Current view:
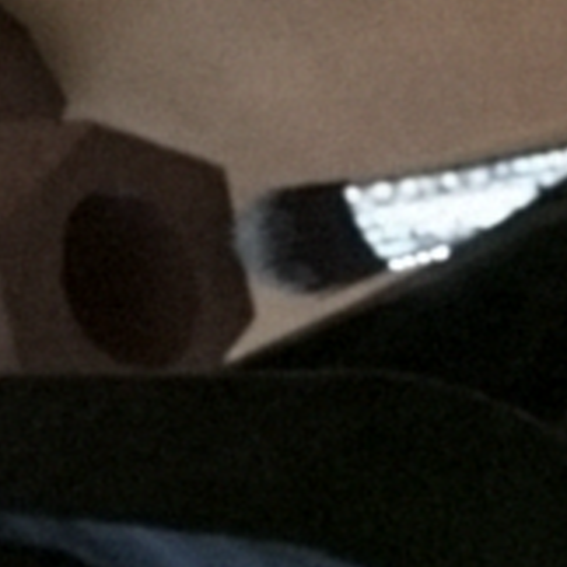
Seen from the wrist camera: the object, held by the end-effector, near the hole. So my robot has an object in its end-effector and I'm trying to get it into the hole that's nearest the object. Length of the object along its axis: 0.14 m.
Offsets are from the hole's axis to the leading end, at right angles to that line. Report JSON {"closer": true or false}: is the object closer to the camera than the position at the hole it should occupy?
{"closer": false}

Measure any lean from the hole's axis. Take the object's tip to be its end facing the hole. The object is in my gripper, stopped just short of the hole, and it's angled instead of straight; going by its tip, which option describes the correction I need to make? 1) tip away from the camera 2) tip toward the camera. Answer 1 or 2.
1

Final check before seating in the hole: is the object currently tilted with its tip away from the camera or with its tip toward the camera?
It is tilted with its tip 5° toward the camera.

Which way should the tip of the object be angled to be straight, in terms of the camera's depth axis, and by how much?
Away from the camera, 5°

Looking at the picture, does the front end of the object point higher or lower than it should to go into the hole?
lower

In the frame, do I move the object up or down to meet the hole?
down

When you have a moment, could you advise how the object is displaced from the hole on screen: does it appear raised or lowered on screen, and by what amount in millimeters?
Raised, 2 mm

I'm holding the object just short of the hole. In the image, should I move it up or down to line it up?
down
